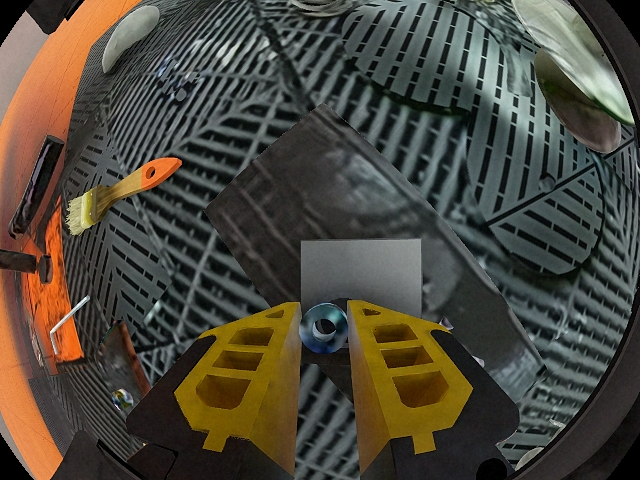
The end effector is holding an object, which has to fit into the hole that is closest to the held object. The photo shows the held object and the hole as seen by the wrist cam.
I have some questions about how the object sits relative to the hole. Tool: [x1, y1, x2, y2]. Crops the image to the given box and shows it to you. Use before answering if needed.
[270, 260, 410, 400]
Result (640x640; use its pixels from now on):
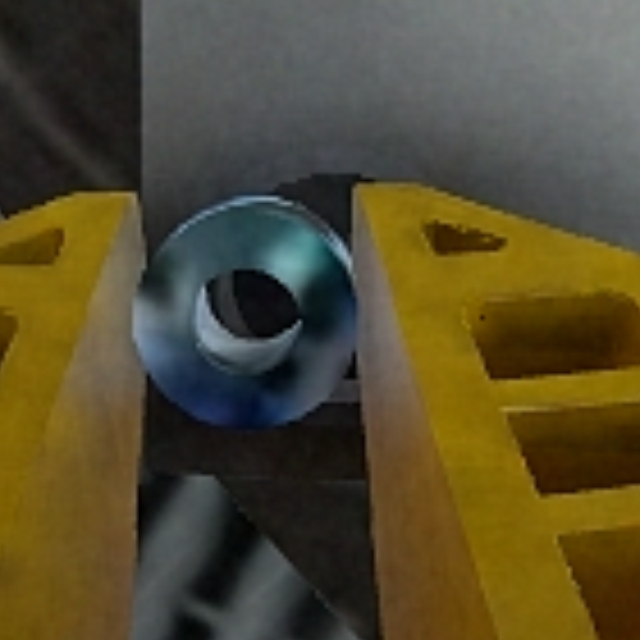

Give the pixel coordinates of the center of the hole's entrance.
[335, 291]

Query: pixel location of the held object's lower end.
[256, 292]

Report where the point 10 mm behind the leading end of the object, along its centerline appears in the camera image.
[248, 314]

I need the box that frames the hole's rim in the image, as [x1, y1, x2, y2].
[217, 174, 455, 403]

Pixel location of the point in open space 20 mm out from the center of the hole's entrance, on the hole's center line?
[313, 347]

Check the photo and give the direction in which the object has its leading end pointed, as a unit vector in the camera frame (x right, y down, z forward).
[0.09, 0.14, 0.99]

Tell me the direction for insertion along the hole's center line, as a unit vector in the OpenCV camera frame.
[0.17, 0.09, 0.98]

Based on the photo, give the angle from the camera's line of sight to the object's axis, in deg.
11°

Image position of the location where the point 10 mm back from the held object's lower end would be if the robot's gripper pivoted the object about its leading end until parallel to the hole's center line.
[238, 319]

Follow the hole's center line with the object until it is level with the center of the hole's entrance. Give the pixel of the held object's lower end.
[270, 272]

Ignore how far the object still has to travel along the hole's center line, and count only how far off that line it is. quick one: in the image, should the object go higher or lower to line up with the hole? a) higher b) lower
b

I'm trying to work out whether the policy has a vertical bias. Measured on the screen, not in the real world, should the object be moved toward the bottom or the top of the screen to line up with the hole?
Bottom

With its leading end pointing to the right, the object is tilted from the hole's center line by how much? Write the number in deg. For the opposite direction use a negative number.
-5

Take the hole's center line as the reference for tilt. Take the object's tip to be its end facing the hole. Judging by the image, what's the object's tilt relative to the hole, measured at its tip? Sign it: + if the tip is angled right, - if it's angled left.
-5°

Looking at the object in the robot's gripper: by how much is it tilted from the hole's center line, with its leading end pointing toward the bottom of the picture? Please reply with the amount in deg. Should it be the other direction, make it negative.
3

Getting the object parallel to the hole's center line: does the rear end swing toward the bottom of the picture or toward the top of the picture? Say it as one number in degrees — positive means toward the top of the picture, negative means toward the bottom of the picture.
-3

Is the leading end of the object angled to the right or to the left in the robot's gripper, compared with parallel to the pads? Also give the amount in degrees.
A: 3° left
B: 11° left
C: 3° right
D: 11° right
C

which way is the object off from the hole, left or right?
left

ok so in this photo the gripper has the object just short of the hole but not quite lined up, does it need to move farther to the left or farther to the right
farther to the right
